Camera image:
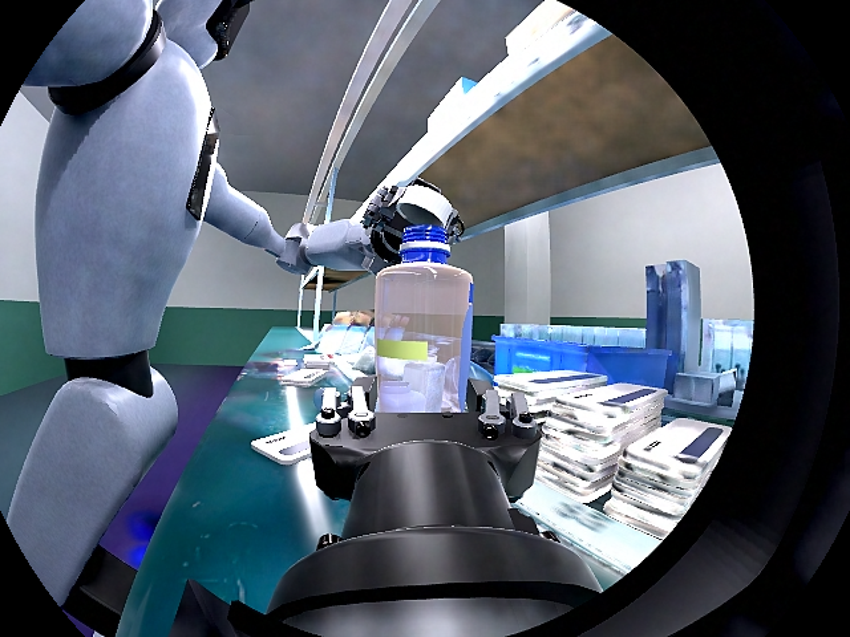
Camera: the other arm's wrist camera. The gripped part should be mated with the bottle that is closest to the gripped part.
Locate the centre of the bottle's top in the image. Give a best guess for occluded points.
(425, 230)
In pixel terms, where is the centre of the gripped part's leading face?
(419, 217)
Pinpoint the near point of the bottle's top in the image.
(425, 224)
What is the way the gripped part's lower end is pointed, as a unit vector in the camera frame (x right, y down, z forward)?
[-0.42, 0.90, -0.09]
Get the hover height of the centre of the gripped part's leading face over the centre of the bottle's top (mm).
8.1 mm
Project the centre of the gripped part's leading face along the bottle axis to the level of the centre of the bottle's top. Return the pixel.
(419, 228)
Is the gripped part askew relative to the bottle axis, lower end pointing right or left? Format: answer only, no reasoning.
Left
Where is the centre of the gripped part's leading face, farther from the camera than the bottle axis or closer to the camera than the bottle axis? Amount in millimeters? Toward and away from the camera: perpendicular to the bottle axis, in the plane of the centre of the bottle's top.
Hard to tell from this view: probably between 12.0 mm closer and 3.0 mm farther. A closer look or another angle would help.
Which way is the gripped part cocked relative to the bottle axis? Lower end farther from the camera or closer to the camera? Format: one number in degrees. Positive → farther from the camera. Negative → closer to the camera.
-6
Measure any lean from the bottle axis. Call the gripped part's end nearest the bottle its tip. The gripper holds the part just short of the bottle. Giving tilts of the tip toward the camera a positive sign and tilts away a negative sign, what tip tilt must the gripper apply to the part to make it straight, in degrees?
-6°
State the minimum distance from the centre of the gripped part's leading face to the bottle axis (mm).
5.8 mm
